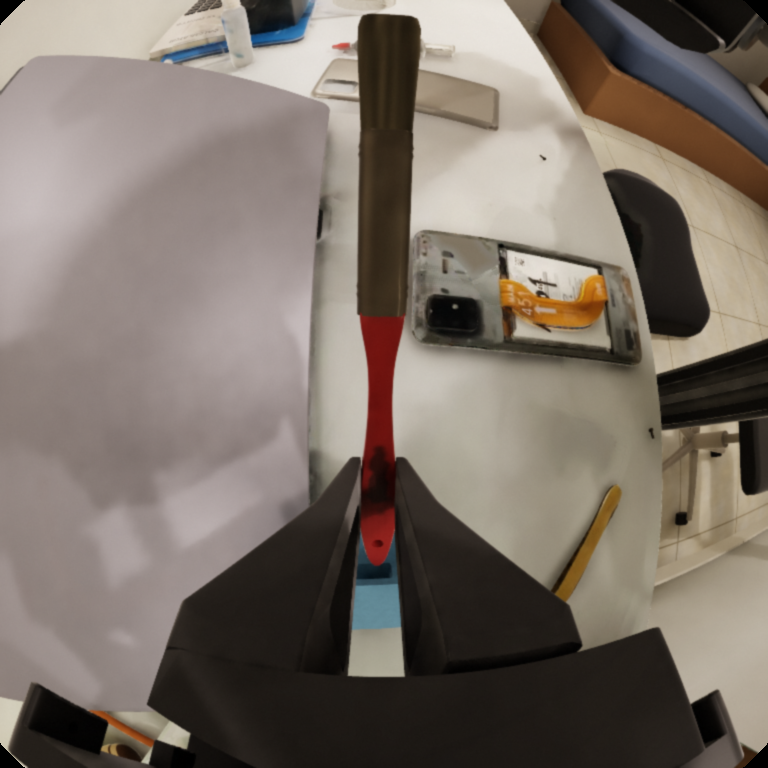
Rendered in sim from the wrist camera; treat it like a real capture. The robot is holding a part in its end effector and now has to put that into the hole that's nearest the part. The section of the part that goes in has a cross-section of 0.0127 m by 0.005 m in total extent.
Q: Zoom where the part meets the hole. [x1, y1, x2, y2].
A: [330, 460, 490, 620]
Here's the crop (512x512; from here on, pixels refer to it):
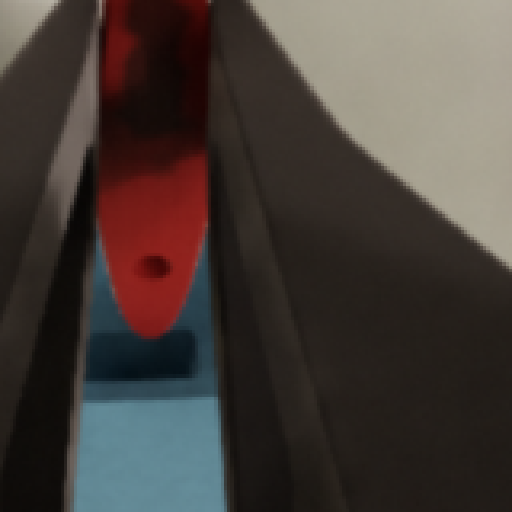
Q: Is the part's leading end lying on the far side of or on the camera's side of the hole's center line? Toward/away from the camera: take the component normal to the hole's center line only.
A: Far side
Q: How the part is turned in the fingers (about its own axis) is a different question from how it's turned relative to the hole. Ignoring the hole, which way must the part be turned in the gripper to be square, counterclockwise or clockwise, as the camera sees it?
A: It must be turned clockwise in the gripper.
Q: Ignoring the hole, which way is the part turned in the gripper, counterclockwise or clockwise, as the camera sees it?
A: It's turned counterclockwise in the gripper.
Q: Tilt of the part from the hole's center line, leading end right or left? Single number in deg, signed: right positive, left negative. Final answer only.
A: 1
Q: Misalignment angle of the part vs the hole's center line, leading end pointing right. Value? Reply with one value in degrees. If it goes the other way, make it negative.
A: 1
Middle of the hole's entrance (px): (134, 355)
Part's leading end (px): (149, 325)
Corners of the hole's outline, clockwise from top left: (69, 332), (194, 328), (201, 377), (72, 382)
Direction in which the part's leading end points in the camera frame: [-0.02, 0.90, 0.43]
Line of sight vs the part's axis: 37°
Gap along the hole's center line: 2.3 mm
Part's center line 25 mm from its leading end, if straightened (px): (157, 186)
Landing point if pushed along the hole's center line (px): (149, 336)
